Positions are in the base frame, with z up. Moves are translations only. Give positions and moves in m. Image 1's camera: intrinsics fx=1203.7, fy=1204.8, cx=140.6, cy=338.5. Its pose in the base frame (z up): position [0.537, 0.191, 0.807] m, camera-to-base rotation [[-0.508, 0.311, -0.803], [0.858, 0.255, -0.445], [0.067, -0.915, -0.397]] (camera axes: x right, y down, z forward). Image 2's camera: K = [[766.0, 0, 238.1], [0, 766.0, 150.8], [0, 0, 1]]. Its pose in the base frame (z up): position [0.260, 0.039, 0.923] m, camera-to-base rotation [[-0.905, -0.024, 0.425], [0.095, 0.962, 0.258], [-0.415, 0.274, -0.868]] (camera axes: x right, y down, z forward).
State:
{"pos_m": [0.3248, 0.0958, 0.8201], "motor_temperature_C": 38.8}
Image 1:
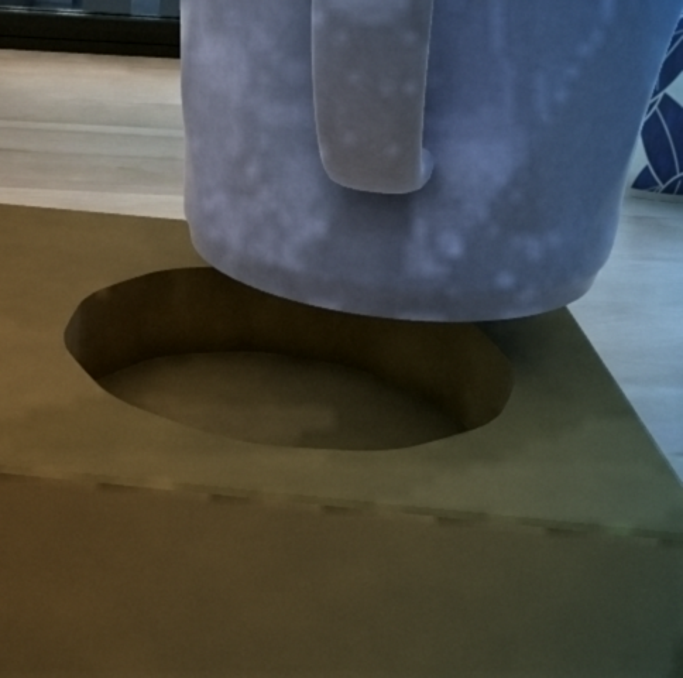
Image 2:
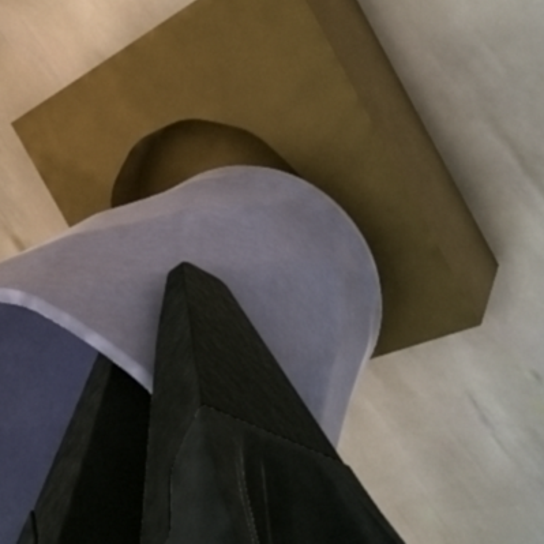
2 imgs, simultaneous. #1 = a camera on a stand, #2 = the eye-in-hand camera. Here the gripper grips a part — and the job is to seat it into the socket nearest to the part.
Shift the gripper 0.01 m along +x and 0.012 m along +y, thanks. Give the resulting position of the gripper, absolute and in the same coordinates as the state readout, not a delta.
[0.3348, 0.1078, 0.8201]
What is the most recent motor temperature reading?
38.8 C
